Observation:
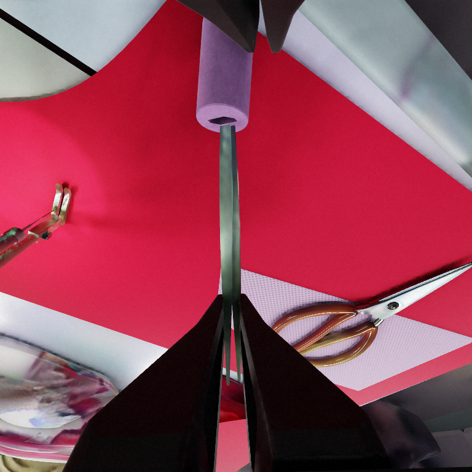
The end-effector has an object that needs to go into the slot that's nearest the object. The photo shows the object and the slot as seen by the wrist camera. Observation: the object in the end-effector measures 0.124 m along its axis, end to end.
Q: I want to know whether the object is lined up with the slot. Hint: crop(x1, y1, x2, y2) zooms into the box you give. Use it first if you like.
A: crop(180, 90, 290, 200)
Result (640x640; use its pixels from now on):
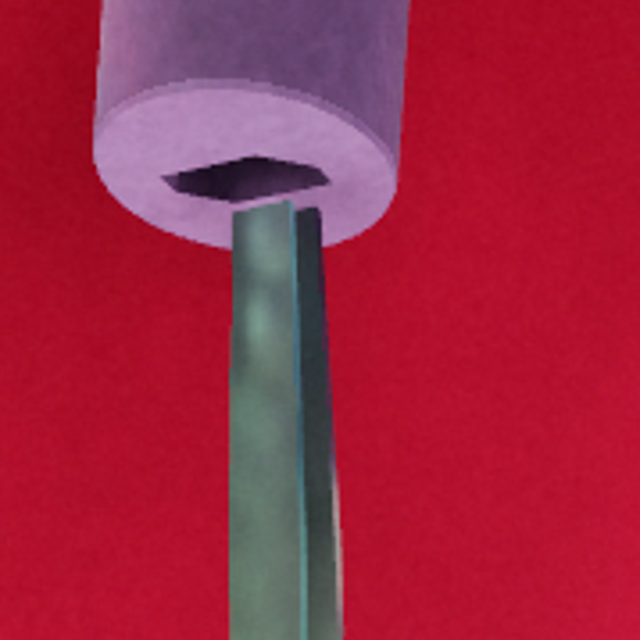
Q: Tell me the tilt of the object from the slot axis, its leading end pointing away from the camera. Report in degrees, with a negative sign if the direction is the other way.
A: -6
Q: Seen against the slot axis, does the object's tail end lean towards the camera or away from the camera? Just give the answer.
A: away
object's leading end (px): (275, 207)
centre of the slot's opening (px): (245, 180)
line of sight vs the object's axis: 69°
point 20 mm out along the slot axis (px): (227, 440)
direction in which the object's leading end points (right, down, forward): [-0.02, -1.00, -0.10]
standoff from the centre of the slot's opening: 1.9 mm
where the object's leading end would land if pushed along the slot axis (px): (277, 182)
